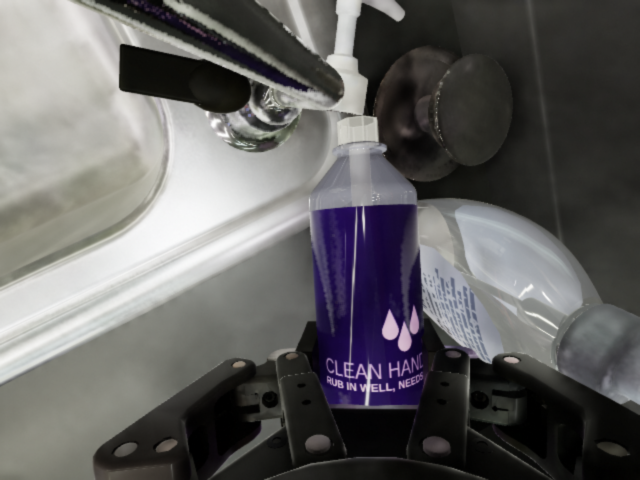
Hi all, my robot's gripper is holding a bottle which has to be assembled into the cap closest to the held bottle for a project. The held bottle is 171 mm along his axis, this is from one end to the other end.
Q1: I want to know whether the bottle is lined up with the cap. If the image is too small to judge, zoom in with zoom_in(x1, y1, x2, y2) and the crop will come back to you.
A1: zoom_in(250, 60, 460, 270)
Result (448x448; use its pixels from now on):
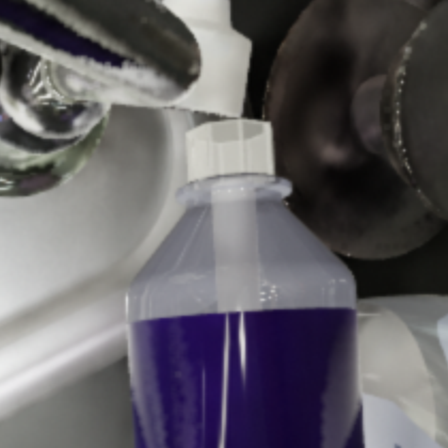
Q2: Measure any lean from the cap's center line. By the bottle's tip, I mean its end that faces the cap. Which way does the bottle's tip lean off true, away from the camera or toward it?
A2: Away
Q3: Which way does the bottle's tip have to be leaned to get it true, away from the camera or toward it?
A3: Toward
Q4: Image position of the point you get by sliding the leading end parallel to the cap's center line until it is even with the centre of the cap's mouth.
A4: (232, 116)
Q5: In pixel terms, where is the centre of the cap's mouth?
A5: (182, 109)
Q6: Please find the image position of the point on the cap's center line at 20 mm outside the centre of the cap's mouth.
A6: (169, 208)
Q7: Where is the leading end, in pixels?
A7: (229, 132)
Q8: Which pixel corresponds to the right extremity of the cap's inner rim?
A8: (231, 116)
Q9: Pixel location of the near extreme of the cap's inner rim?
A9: (180, 108)
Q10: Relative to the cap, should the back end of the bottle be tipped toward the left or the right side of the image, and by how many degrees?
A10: Toward the left side, 11 degrees
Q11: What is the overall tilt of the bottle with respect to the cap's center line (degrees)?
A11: 20 degrees
